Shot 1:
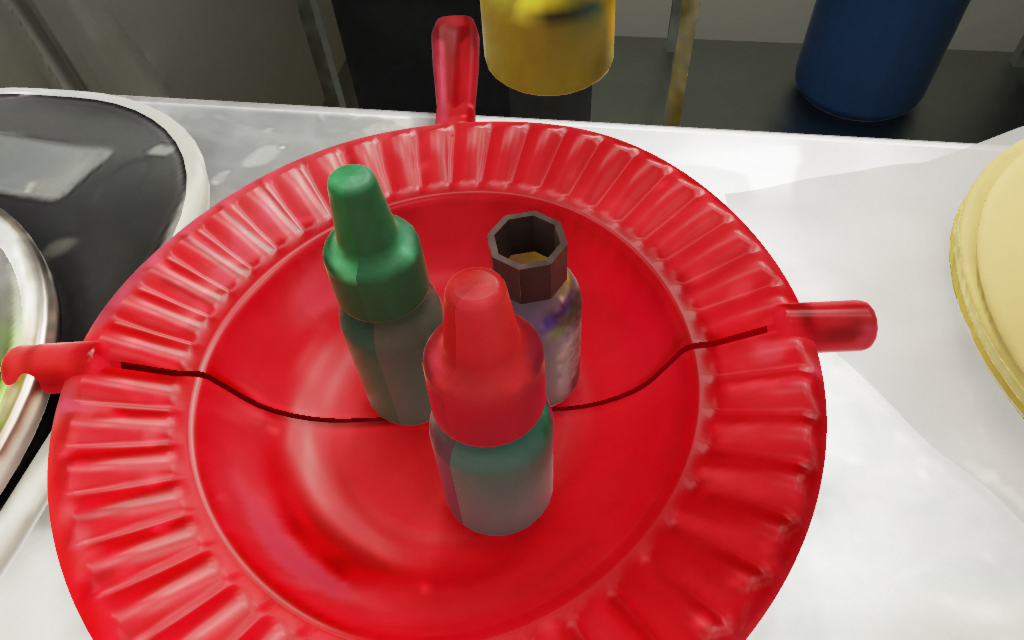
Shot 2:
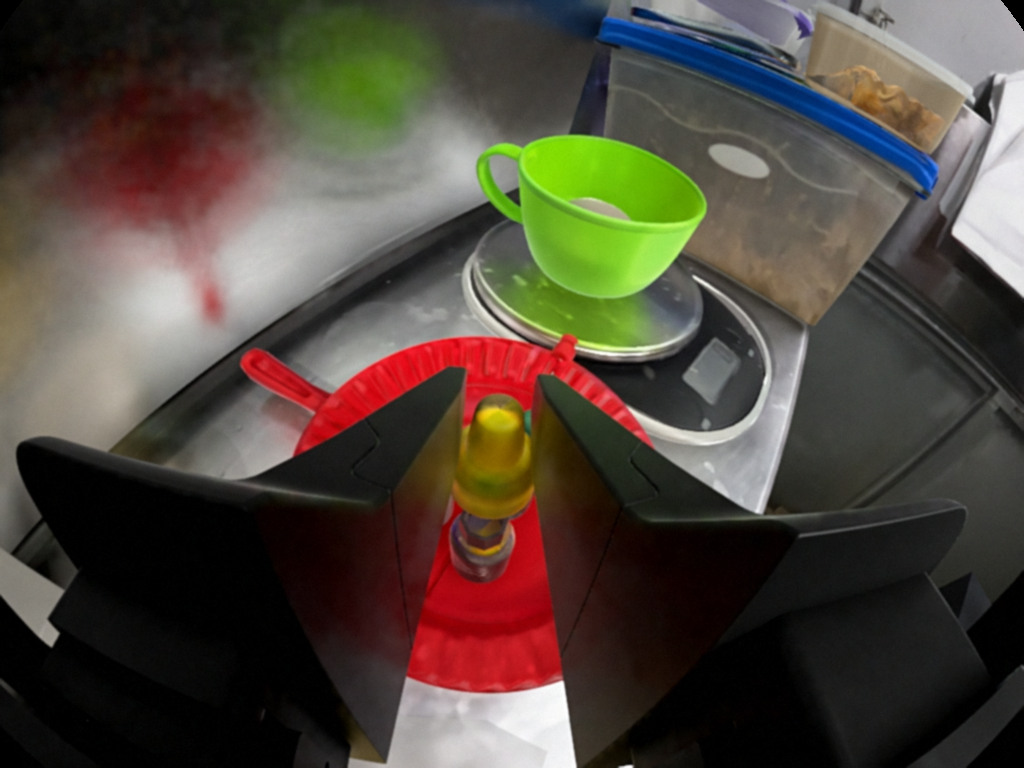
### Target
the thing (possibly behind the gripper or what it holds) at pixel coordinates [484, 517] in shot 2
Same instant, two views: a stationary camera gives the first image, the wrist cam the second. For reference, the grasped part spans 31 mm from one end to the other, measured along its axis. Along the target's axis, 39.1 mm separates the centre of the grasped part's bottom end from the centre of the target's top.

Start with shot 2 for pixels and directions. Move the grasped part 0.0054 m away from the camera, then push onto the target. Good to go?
Yes. It's already straight, so go ahead.

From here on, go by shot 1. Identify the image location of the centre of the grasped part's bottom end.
(548, 59)

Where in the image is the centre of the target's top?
(526, 239)

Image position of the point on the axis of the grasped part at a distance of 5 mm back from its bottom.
(548, 30)

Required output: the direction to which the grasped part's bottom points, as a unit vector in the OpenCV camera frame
[0.05, 0.60, 0.80]

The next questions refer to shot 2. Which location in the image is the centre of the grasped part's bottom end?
(490, 482)

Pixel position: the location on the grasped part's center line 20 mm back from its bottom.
(496, 440)

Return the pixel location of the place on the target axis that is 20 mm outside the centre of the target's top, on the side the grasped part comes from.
(487, 493)

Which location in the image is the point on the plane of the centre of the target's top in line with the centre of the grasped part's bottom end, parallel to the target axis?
(483, 532)

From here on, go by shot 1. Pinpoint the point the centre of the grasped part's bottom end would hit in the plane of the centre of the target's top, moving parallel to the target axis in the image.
(550, 229)

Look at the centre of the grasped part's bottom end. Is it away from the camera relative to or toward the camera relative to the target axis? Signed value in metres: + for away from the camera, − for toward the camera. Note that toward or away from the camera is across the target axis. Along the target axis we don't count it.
0.0025

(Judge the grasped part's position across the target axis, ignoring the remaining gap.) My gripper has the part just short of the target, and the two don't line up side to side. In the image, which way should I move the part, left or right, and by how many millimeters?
Left, 4.8 mm
